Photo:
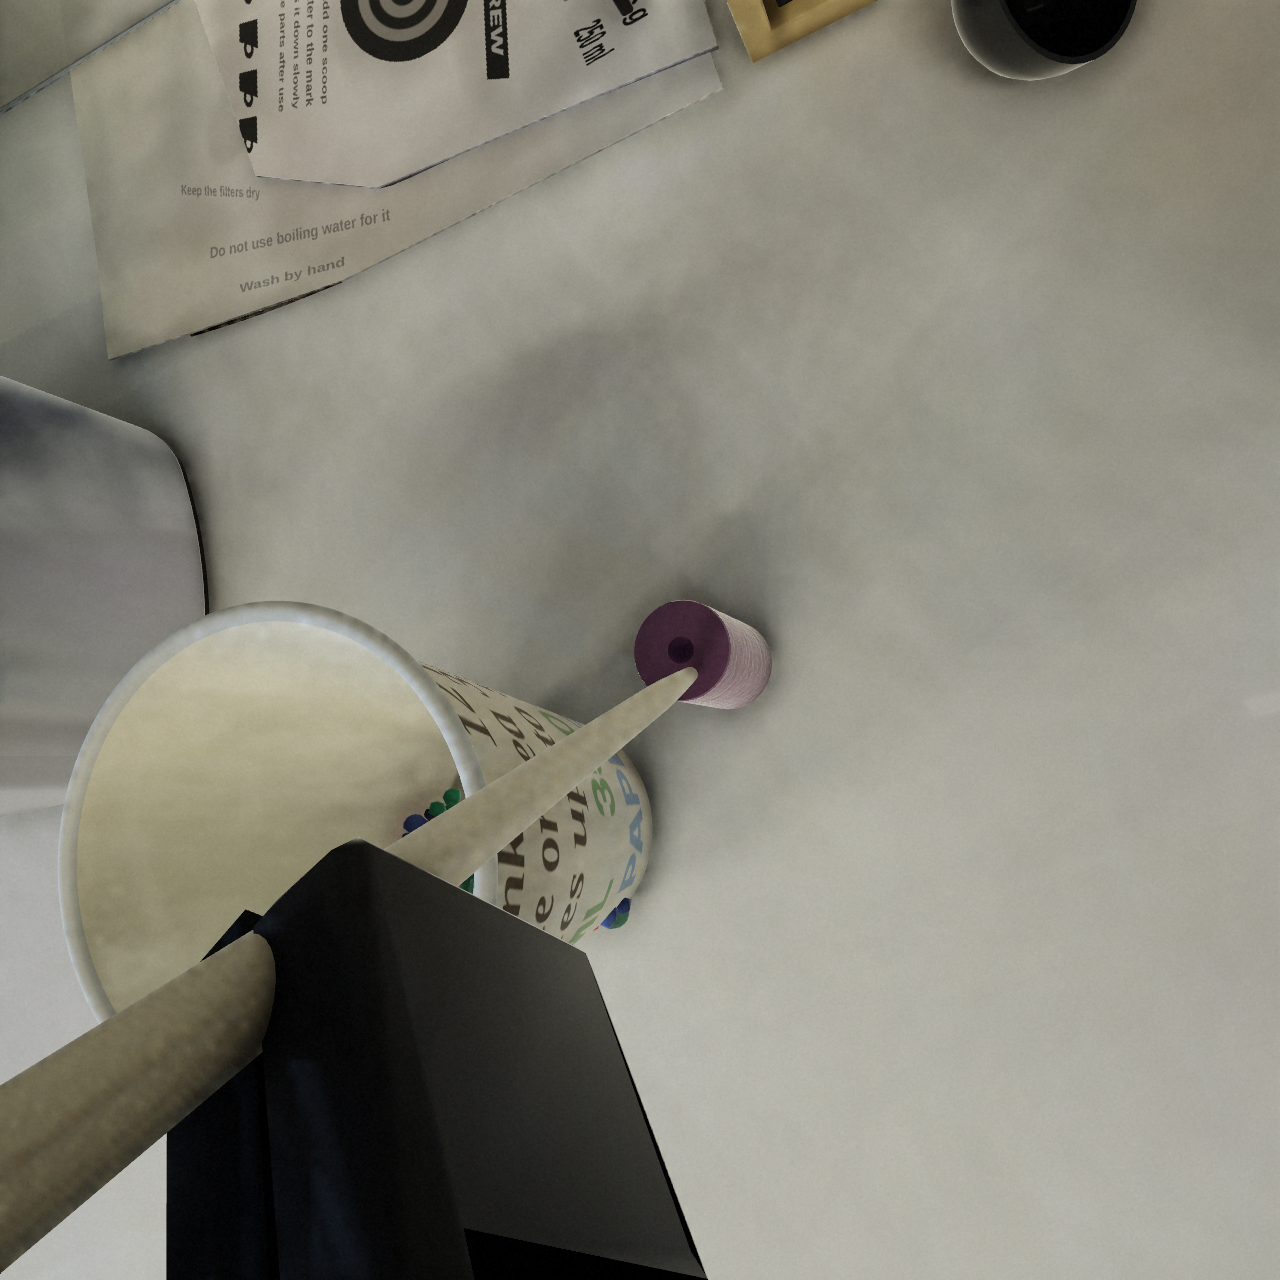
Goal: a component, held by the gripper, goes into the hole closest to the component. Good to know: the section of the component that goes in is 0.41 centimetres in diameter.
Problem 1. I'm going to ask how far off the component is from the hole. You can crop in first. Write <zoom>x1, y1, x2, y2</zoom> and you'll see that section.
<zoom>590, 620, 730, 760</zoom>
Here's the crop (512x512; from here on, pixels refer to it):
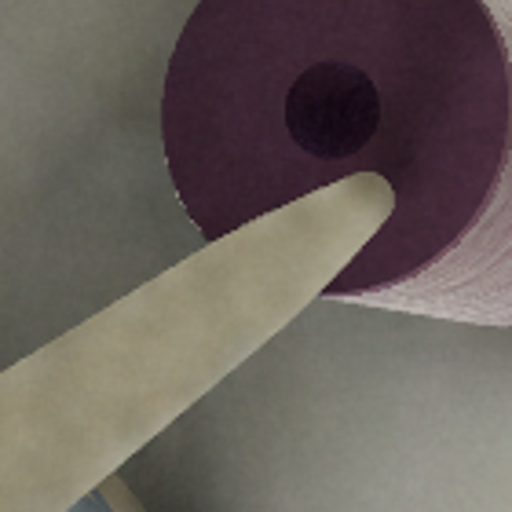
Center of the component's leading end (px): x=367, y=198
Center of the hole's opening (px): x=332, y=109
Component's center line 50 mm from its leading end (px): x=235, y=294
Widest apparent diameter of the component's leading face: 57 px
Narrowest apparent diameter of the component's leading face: 56 px
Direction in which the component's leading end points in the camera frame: [0.17, -0.06, 0.98]
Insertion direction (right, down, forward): [0.36, 0.11, 0.93]
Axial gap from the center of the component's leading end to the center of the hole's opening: 3 mm
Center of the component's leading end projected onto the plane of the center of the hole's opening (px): x=384, y=202
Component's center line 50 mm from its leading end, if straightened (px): x=34, y=116

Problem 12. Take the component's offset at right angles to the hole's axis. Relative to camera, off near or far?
Near

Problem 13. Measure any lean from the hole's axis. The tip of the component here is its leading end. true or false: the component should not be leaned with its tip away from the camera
true

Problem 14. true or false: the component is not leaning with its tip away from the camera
false

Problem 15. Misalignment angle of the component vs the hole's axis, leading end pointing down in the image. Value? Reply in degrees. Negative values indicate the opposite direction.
-6

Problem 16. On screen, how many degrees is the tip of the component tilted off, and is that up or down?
6°, up
